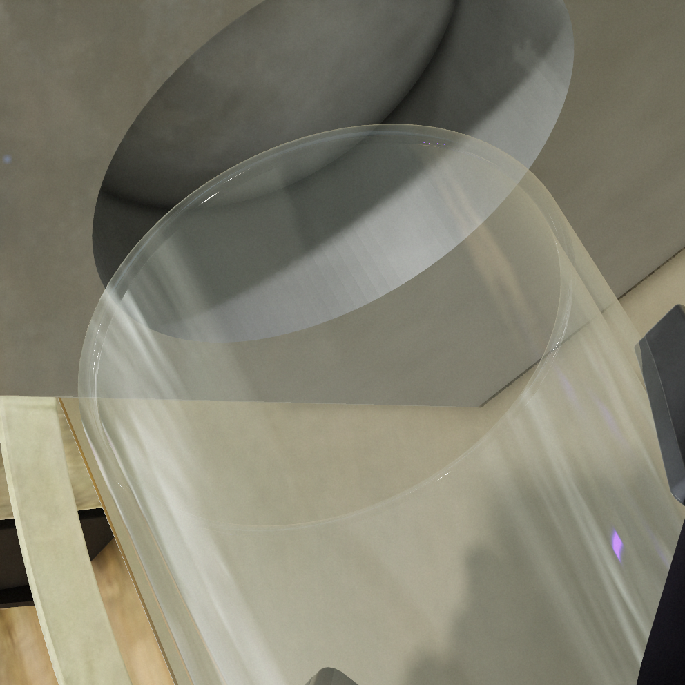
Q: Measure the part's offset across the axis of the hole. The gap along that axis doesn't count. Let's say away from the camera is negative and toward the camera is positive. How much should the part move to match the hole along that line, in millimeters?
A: +7.0 mm

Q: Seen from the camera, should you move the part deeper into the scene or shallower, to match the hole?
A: Shallower

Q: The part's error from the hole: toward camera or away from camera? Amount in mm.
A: Away from camera, 7.0 mm.

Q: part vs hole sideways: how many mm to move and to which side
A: 14.1 mm, right

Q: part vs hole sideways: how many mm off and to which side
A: 14.1 mm, left

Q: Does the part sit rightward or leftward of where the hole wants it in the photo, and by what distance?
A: Leftward, 14.1 mm

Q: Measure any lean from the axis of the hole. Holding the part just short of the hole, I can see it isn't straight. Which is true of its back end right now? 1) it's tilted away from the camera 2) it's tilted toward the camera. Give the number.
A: 2

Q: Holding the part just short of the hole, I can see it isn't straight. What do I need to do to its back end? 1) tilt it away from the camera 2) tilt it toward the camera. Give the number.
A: 1

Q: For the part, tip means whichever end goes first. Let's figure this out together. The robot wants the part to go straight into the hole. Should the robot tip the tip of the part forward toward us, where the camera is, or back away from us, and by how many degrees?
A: Forward toward us, 21 degrees.
